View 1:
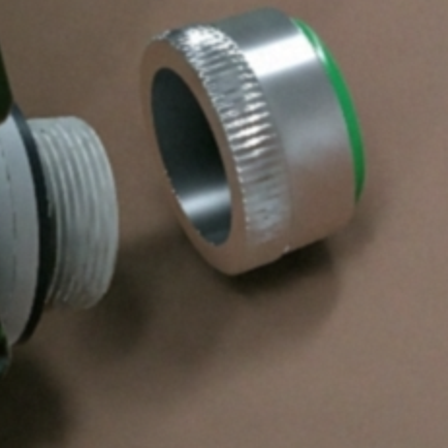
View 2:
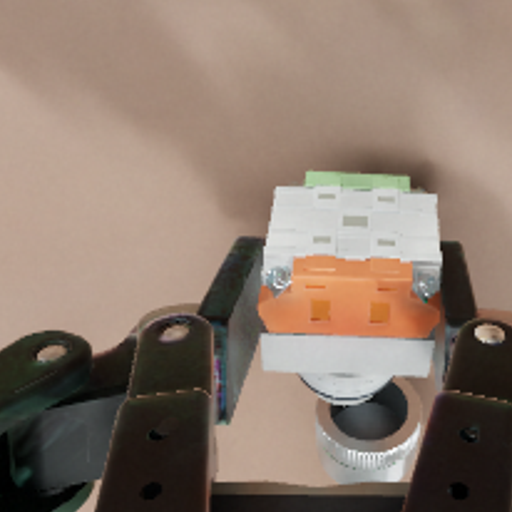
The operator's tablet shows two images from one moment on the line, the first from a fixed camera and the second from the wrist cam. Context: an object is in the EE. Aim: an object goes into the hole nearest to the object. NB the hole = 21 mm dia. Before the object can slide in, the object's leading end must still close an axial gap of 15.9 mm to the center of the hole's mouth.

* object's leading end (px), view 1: (81, 212)

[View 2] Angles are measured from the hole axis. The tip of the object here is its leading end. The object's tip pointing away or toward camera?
away

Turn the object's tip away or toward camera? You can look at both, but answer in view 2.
toward
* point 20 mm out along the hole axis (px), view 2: (372, 347)
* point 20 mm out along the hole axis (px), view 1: (26, 212)
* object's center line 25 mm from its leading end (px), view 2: (349, 307)
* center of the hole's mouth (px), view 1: (190, 156)

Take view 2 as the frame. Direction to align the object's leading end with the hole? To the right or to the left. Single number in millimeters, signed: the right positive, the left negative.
6.6

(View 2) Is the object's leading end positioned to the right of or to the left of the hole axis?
left
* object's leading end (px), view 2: (345, 365)
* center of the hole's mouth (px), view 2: (369, 406)
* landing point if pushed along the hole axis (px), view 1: (213, 167)

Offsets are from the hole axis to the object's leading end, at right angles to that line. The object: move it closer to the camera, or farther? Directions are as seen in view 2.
Farther

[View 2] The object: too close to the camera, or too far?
Too close
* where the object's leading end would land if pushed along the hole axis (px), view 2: (343, 412)
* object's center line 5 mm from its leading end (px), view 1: (37, 216)

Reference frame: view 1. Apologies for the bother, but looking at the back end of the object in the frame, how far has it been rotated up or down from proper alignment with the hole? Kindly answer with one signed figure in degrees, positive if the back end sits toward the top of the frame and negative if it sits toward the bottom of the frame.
+13°

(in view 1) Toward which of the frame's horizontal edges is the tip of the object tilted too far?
Toward the bottom edge
